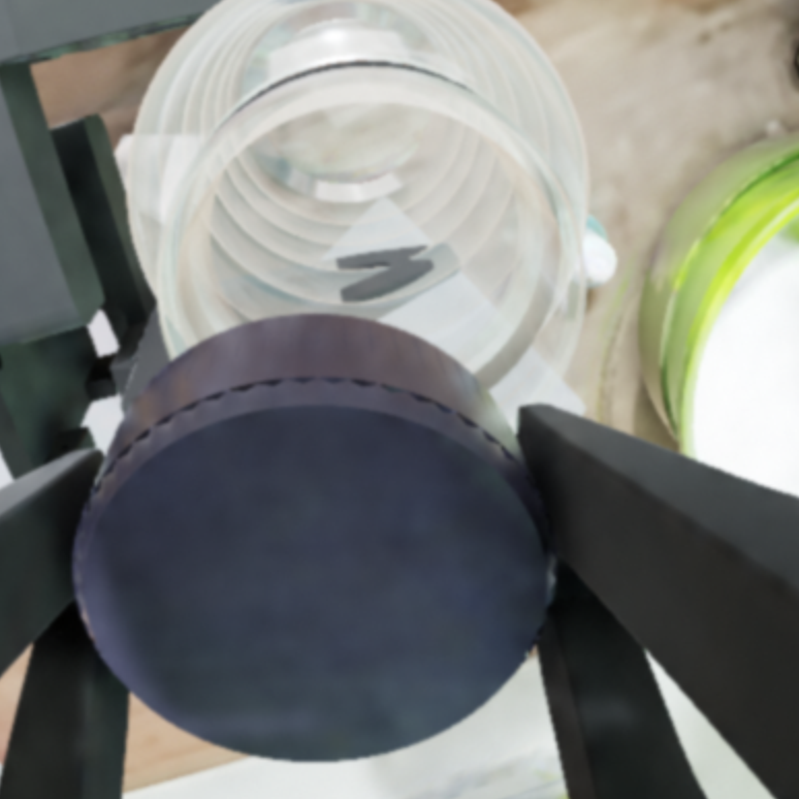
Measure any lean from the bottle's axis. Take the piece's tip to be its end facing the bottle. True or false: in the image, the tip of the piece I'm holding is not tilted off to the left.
False

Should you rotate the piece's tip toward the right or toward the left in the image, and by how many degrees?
Toward the right, 2°

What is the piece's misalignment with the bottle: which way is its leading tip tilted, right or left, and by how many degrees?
Left, 2 degrees

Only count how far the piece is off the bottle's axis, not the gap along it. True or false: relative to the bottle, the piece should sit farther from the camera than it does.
False

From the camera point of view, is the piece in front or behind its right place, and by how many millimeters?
Behind, 19.1 mm

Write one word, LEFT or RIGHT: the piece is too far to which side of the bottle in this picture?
LEFT
